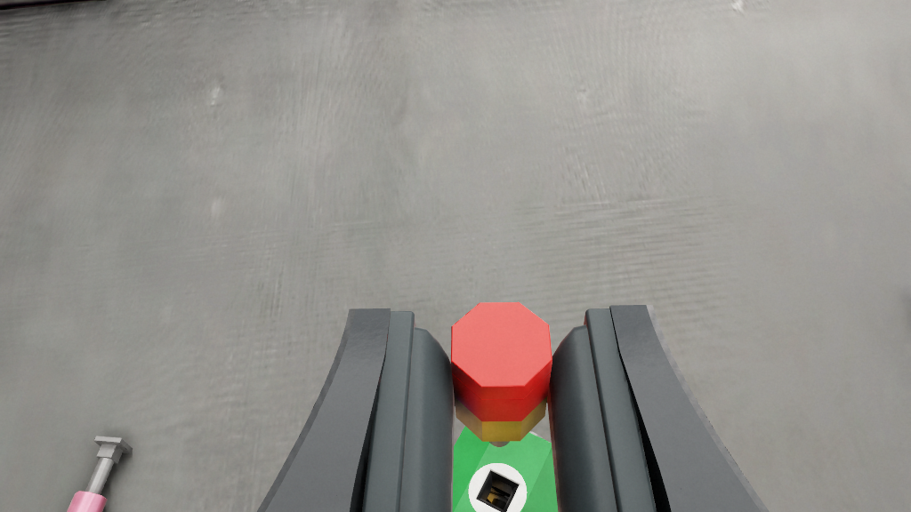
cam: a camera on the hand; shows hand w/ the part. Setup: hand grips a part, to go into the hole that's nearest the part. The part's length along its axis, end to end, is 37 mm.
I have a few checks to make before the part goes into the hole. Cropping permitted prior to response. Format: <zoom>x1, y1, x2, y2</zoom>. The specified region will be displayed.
<zoom>400, 302, 610, 512</zoom>
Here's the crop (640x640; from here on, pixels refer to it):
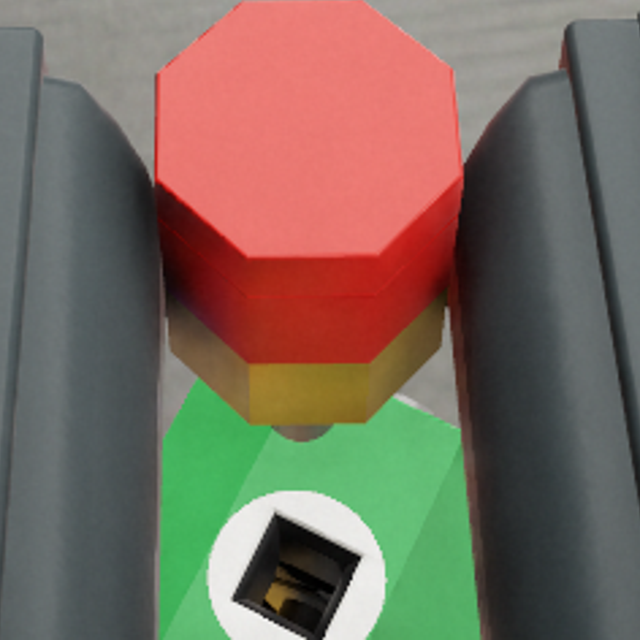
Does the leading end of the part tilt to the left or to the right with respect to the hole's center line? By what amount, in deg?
1 degree left
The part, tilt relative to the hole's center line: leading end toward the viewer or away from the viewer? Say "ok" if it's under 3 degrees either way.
ok
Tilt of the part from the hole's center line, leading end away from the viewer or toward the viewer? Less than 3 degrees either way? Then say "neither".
neither
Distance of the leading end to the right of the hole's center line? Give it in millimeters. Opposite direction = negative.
0
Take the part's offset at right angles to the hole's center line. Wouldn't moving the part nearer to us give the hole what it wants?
Yes
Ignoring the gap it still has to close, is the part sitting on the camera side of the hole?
No
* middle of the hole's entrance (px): [297, 576]
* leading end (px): [300, 418]
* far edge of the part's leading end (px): [300, 385]
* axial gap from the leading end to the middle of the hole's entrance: 20 mm
